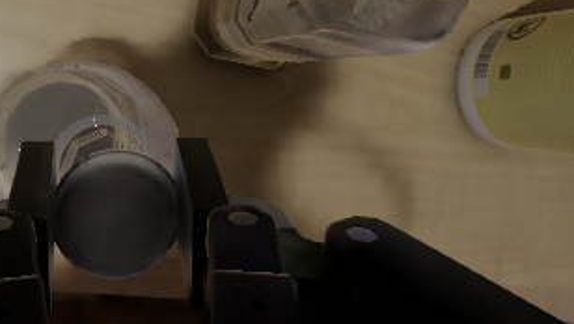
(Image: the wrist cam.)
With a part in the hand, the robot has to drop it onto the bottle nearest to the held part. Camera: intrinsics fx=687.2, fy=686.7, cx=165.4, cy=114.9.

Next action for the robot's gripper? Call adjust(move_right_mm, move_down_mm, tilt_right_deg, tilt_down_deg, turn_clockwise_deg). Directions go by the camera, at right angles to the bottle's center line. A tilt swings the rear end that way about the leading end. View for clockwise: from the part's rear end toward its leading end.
adjust(2.4, -4.7, 8, 1, 0)
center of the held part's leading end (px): [116, 210]
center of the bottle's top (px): [106, 174]
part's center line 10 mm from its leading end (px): [118, 217]
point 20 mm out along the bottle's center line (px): [119, 183]
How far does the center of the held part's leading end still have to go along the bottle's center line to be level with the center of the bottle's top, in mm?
Unclear from nearly end-on: roughly 23 to 43 mm. A side view would help.
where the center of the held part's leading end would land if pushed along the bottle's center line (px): [97, 192]
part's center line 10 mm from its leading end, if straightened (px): [124, 218]
